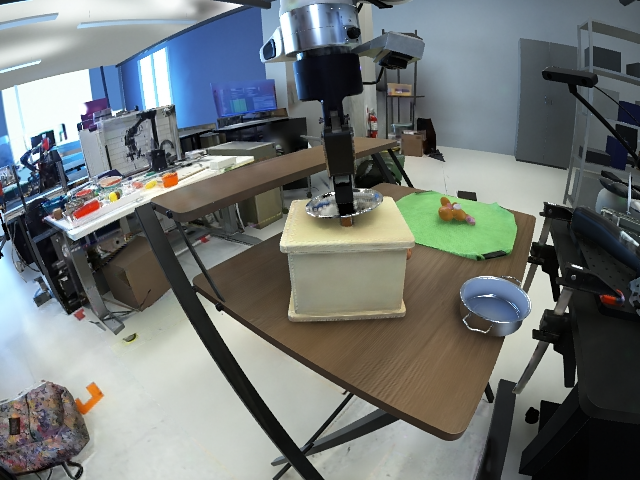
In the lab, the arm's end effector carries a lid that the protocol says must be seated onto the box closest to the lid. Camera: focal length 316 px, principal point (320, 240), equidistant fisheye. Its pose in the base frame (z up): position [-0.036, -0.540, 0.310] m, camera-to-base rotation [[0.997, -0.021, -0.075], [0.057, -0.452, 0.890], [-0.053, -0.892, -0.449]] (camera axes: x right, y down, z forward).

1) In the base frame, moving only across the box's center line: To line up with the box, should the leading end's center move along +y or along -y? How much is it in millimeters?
Can't tell exactly from this view: probably between 8 mm -y and 6 mm +y. I'd look again from closer, or from another side.
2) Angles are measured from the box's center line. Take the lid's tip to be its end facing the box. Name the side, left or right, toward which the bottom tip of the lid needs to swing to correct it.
left
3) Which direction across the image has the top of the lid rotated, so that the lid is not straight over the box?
Left
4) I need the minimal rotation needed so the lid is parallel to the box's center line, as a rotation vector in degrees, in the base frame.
[0, 7, 0]
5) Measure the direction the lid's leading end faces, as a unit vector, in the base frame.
[0.12, 0.00, -0.99]
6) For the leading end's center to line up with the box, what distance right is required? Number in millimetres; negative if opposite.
0
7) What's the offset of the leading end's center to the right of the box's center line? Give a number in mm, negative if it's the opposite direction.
0
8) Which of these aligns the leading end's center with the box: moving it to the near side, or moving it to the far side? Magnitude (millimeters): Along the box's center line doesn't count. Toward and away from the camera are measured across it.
Can't tell exactly from this view: probably between 7 mm to the near side and 8 mm to the far side. I'd look again from closer, or from another side.
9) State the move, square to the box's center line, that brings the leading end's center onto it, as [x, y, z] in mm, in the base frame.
[0.2, -0.9, 0.0]
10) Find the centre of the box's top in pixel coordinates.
(344, 216)
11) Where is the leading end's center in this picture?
(344, 203)
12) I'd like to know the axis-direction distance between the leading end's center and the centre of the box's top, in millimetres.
17 mm
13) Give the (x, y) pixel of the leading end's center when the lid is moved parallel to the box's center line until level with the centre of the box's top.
(344, 216)
